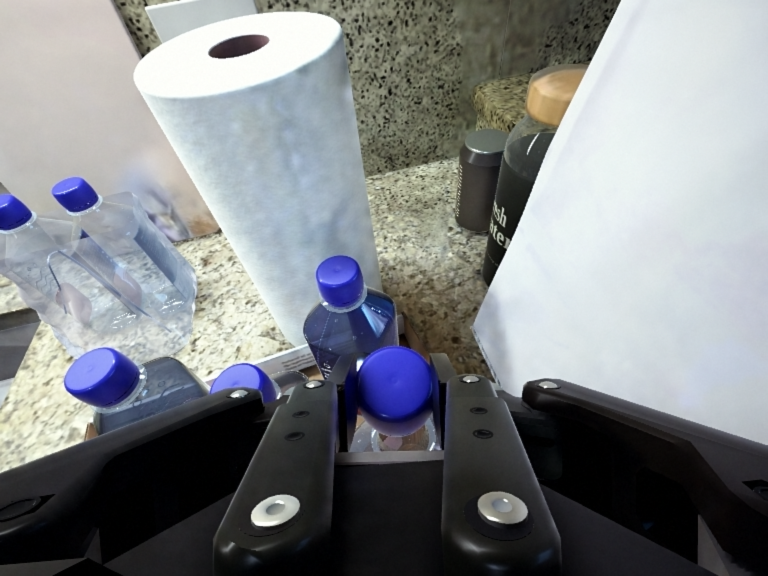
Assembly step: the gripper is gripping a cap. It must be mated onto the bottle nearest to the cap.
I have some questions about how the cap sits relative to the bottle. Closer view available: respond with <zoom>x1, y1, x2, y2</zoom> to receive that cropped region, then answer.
<zoom>310, 320, 460, 470</zoom>
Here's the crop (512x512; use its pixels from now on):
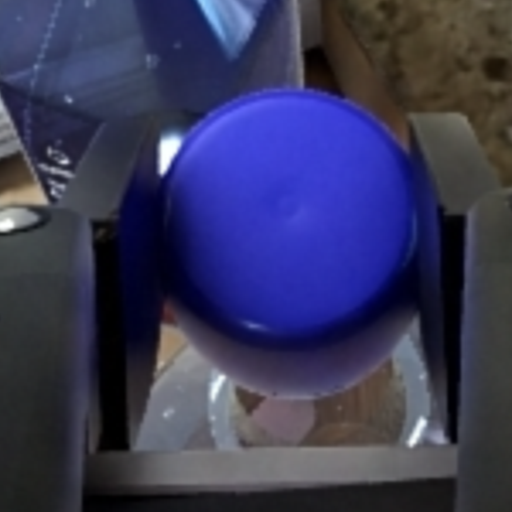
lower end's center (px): (295,273)

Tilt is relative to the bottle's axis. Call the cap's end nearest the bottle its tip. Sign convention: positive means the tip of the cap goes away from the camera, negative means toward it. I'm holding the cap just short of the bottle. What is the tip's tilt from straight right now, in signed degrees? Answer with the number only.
4

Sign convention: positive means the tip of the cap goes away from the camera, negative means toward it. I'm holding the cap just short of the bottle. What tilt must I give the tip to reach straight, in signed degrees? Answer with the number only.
-4
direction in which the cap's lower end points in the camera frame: [0.06, 0.58, 0.81]
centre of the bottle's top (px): (310,356)
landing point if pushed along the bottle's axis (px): (309,356)
